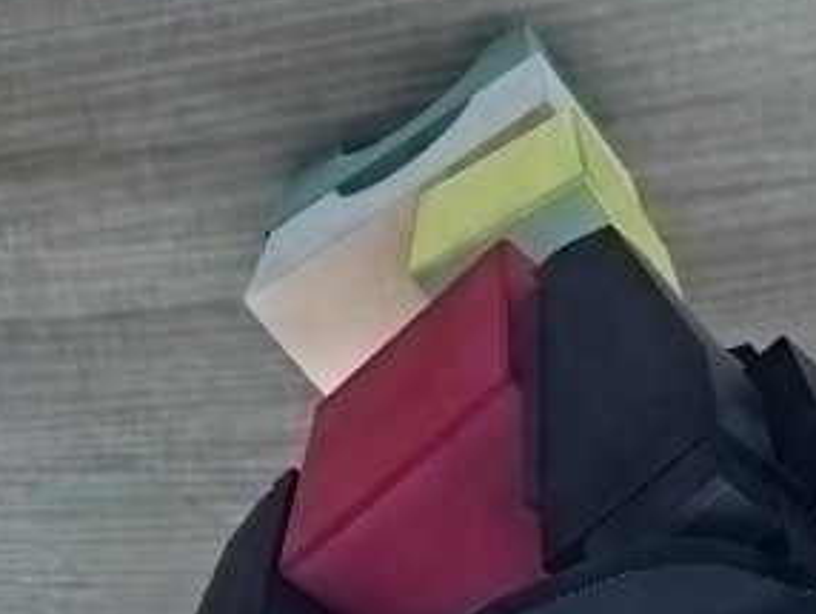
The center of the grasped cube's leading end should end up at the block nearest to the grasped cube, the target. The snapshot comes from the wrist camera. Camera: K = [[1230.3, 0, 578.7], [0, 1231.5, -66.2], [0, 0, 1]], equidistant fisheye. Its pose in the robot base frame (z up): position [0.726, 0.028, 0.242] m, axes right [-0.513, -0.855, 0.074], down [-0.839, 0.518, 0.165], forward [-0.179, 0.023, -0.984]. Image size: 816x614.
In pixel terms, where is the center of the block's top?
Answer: [552, 308]

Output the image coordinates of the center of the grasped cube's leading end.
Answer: [500, 401]

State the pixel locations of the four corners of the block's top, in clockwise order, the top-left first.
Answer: [401, 277], [589, 169], [698, 335], [519, 434]

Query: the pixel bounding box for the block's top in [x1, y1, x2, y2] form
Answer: [401, 169, 698, 434]

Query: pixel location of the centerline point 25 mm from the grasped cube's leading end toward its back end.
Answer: [504, 538]

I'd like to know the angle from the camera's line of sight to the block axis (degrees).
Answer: 27°

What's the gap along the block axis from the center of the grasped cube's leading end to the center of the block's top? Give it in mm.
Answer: 33.1 mm

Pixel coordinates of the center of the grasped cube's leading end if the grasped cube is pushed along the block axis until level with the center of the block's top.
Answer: [496, 275]

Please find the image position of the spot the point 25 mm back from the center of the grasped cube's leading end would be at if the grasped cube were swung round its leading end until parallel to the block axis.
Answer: [504, 537]

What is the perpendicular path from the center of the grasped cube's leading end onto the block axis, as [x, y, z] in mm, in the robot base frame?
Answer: [-8.4, -3.7, 0.0]

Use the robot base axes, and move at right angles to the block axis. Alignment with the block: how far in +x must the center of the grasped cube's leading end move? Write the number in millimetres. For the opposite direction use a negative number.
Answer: -8.4

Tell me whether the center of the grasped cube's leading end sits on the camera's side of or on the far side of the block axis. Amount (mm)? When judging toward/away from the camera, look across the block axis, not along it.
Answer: Camera's side, 5.7 mm

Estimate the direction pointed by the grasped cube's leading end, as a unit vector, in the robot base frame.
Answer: [0.00, -0.01, -1.00]

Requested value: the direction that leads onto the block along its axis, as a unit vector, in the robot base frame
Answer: [0.00, 0.00, -1.00]

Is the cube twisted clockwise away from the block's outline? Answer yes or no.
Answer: No

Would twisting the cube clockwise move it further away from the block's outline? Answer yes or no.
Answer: No

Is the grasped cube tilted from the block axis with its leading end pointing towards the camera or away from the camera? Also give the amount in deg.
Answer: 0°

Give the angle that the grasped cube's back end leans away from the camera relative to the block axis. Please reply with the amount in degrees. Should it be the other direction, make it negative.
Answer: 0

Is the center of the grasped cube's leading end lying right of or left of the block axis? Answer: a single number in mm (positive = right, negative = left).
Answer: -7.2

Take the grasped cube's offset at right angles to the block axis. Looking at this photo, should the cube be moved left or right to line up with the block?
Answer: It should be moved right.

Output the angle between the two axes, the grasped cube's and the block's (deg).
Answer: 0°
